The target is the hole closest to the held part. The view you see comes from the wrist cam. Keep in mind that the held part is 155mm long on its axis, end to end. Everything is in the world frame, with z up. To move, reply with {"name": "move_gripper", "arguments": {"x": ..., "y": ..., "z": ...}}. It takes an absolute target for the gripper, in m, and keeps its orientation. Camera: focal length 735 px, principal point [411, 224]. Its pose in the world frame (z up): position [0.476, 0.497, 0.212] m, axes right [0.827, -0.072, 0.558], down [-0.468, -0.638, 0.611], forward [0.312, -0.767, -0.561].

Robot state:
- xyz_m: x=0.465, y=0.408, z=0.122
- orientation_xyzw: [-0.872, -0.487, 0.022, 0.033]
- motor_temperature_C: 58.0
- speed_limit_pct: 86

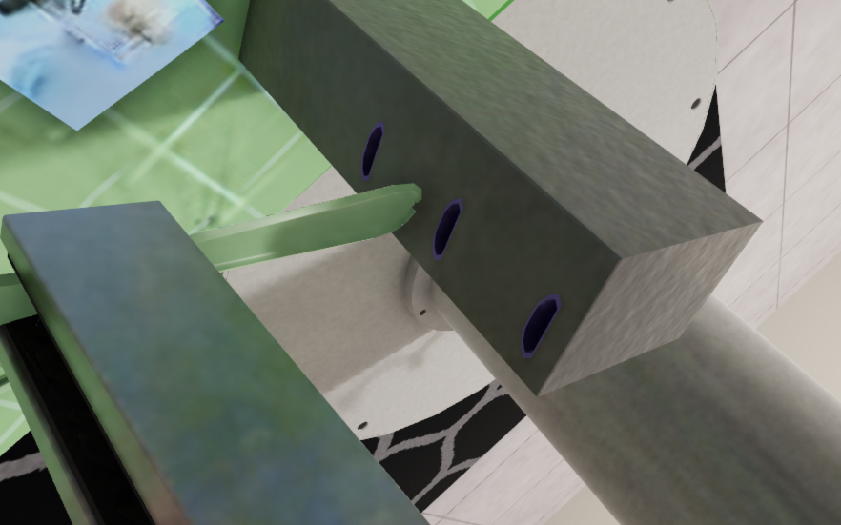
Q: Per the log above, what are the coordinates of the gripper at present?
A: x=0.465, y=0.408, z=0.122

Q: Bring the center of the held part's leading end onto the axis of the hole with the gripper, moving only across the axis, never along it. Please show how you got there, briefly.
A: Now at x=0.465, y=0.408, z=0.122
Move by x=-0.003, y=-0.005, z=0.004
x: 0.465 - 0.003 = 0.462
y: 0.408 - 0.005 = 0.403
z: 0.122 + 0.004 = 0.126
Answer: {"name": "move_gripper", "arguments": {"x": 0.462, "y": 0.403, "z": 0.126}}
